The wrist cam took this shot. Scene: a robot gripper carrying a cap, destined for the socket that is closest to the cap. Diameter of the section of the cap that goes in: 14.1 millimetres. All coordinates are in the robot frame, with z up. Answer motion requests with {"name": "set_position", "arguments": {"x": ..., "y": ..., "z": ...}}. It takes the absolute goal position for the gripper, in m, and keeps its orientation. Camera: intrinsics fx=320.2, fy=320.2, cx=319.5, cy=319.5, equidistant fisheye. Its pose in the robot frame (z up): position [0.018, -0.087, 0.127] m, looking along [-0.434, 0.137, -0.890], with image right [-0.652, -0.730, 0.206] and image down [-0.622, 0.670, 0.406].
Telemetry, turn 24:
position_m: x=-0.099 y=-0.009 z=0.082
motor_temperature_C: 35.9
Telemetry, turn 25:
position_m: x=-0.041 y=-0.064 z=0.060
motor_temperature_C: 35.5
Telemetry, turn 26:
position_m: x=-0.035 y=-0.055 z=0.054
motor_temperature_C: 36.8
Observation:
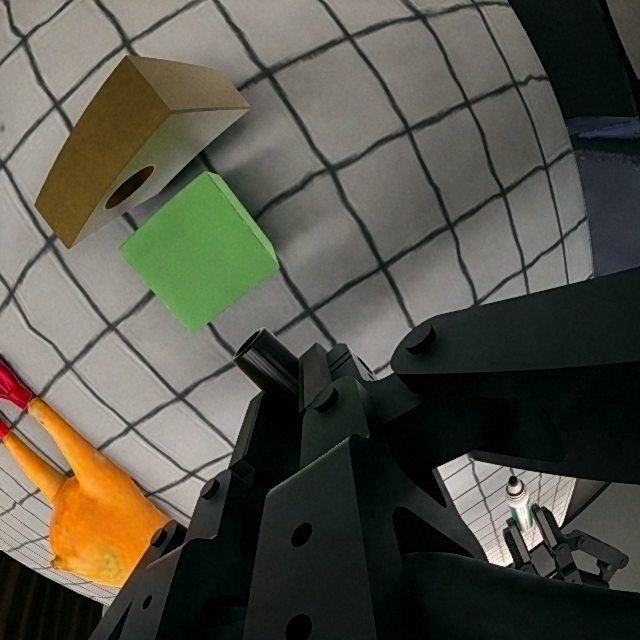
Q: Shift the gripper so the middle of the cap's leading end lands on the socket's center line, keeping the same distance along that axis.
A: {"name": "set_position", "arguments": {"x": -0.035, "y": -0.057, "z": 0.048}}

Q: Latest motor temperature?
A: 36.8 C

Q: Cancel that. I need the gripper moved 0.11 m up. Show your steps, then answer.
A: Now at x=-0.035 y=-0.055 z=0.054
Move by x=0.000 y=0.000 z=0.110
x: -0.035 + 0.000 = -0.035
y: -0.055 + 0.000 = -0.055
z: 0.054 + 0.110 = 0.164
=> {"name": "set_position", "arguments": {"x": -0.035, "y": -0.055, "z": 0.164}}
